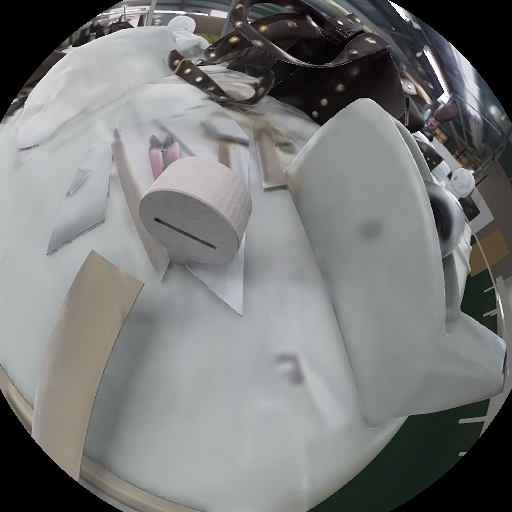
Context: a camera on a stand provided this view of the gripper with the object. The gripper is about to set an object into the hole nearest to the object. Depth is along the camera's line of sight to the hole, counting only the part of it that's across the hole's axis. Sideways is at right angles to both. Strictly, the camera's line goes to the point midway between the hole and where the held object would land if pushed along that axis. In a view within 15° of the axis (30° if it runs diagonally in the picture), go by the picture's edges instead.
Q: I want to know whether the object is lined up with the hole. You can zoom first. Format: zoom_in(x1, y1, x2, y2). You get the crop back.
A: zoom_in(30, 150, 320, 440)
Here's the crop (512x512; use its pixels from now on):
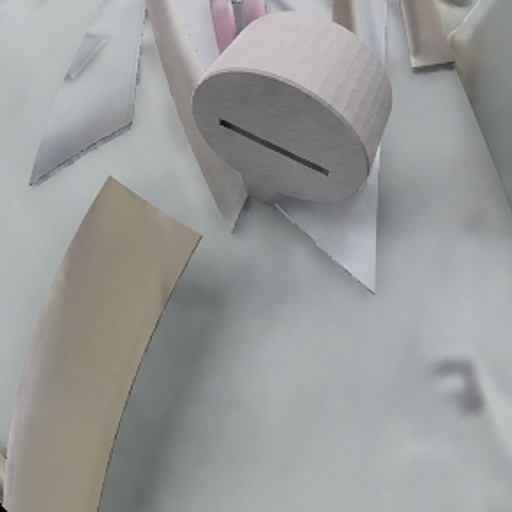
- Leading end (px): (153, 202)
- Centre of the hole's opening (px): (273, 147)
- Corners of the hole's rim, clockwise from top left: (219, 118), (331, 171), (328, 176), (219, 124)
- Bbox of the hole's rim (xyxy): [219, 118, 331, 176]
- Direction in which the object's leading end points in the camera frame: [0.31, -0.82, 0.48]
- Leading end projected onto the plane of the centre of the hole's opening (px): (202, 122)
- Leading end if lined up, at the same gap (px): (229, 236)

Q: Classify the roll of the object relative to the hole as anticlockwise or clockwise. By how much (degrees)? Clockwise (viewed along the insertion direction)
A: 5° anticlockwise

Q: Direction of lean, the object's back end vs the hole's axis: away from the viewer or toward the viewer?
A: Away
